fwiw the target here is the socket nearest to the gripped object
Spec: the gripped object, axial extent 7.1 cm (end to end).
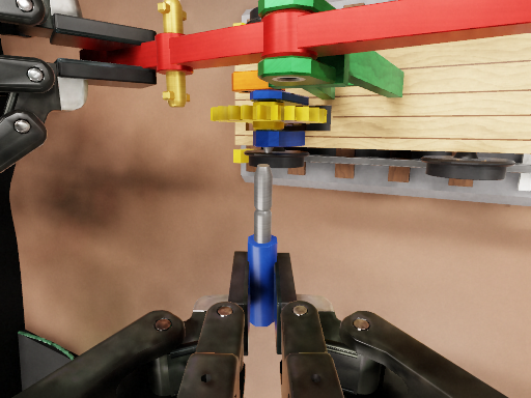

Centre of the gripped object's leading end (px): (263, 165)
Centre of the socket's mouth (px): (288, 78)
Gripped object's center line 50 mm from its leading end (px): (261, 277)
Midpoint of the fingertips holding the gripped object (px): (262, 274)
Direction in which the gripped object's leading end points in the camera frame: [0.02, -0.93, -0.37]
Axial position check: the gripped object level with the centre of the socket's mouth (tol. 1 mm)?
No
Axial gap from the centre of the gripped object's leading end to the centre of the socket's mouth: 31.1 mm
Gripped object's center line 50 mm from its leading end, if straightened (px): (262, 289)
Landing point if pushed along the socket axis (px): (264, 78)
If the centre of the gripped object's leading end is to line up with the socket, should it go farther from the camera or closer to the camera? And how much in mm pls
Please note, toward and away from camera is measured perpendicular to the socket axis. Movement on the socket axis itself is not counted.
Can't tell exactly from this view: somewhere between 8.0 mm closer and 3.0 mm farther. I'd look again from closer, or from another side.
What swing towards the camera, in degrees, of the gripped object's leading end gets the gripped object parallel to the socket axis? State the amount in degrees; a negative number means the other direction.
-11
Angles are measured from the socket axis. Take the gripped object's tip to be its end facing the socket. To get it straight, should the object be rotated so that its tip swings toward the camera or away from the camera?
Away from the camera
